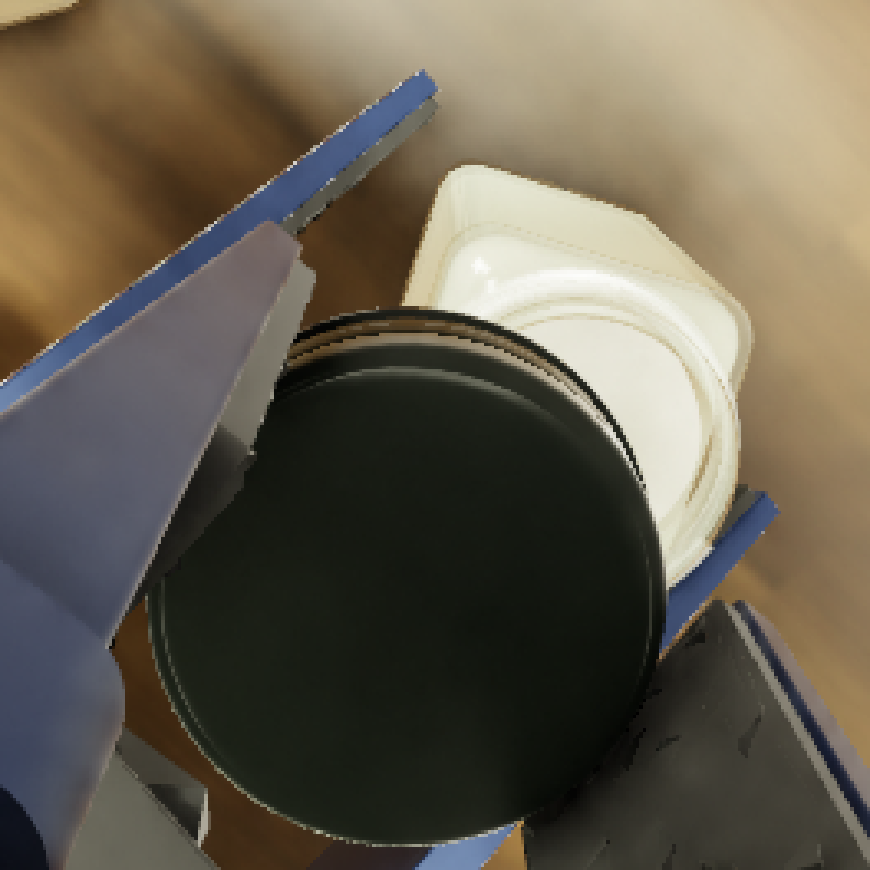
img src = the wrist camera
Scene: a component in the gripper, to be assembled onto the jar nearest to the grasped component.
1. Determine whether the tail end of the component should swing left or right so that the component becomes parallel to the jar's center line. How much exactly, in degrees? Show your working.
Leading end at (406, 546)
10 mm back along its center line: (407, 592)
If it were straight, that would be at (404, 592)
The difference has a component of 3.0 px right
At about 12.89 px/mm, that's 3.0 / 12.89 = 0.2 mm
Its tail end leans asin(0.2 / 10) = 1° that way, so its leading end points left
Answer: Left, 1°
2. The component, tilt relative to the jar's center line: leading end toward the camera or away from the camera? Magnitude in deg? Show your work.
Leading end at (406, 546)
10 mm back along its center line: (407, 592)
If it were straight, that would be at (404, 592)
The difference has a component of 1.0 px away from the camera
At about 12.45 px/mm, that's 1.0 / 12.45 = 0.1 mm
Its tail end leans asin(0.1 / 10) = 1° that way, so its leading end points toward the camera
Answer: Toward, 1°
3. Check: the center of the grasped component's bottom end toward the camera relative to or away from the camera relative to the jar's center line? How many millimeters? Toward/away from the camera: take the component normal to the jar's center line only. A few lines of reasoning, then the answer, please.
Leading end at (406, 546), jar at (578, 458)
Gap along the axis ≈ 37.6 mm
Pushed straight on, it lands at (413, 425)
Its miss has a component of 56.7 px toward the camera
Scale that way ≈ 8.85 px/mm
Offset = 56.7 / 8.85 = 6.4 mm
Answer: Toward, 6.4 mm
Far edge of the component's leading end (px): (442, 776)
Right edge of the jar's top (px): (741, 435)
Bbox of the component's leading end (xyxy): [160, 304, 651, 778]
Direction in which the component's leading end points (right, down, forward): [-0.01, -0.11, 0.99]
